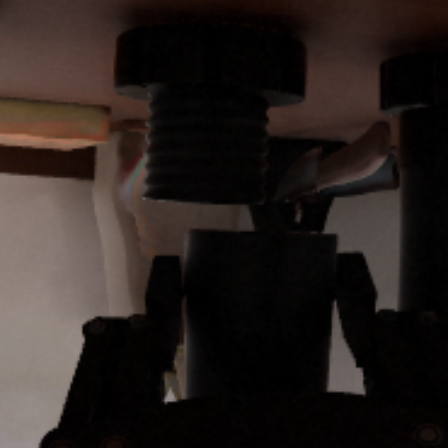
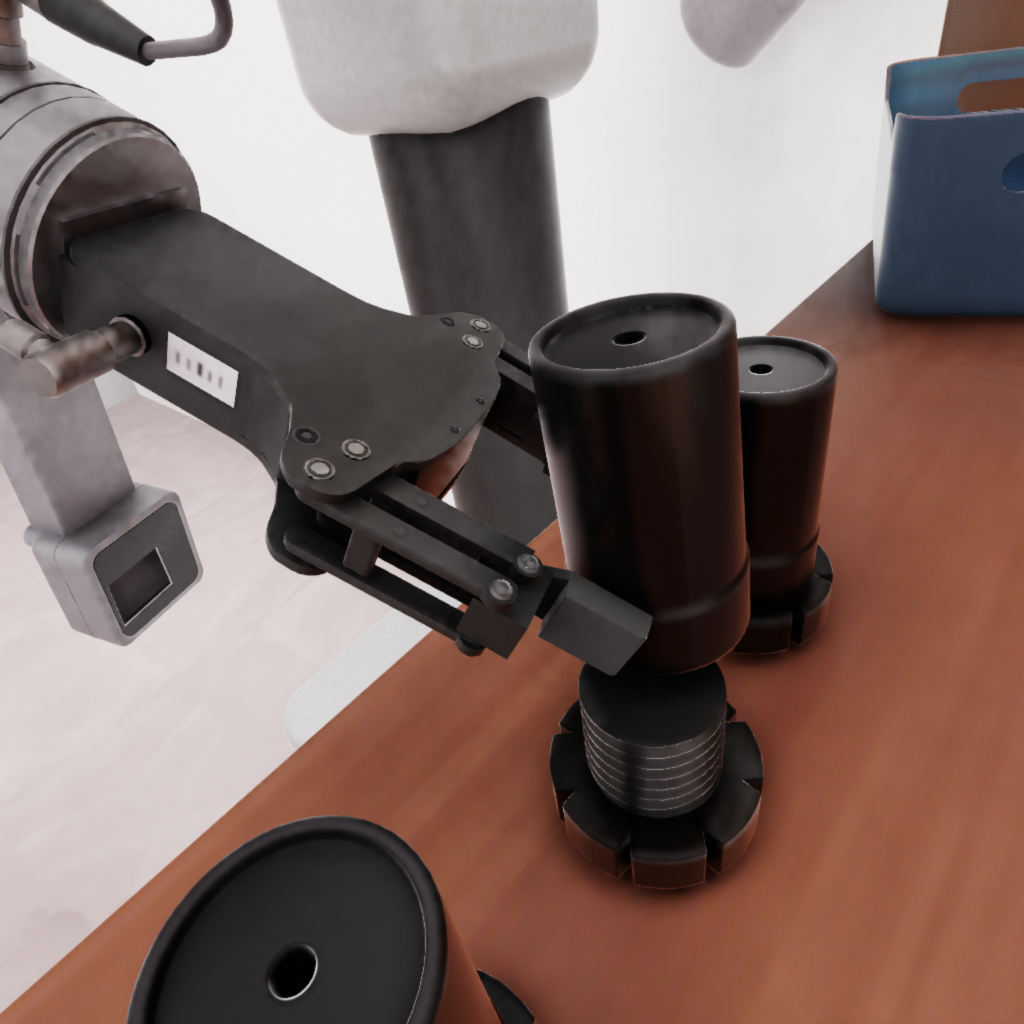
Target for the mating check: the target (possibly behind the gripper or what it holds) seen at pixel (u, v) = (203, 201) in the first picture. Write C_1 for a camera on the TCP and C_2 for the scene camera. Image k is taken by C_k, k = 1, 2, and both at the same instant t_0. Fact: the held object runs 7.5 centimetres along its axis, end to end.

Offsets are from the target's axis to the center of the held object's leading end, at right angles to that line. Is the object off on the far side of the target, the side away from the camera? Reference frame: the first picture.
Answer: No
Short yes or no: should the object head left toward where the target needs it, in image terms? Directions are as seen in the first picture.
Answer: Yes
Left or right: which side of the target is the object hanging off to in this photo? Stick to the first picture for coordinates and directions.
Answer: right
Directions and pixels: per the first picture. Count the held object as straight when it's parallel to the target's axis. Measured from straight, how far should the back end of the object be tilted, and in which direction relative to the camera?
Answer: 4°, away from the camera
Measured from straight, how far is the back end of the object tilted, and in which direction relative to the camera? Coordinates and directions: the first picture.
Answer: 4°, toward the camera
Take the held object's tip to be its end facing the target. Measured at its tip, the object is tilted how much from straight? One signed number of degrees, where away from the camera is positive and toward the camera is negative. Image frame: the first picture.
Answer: +4°
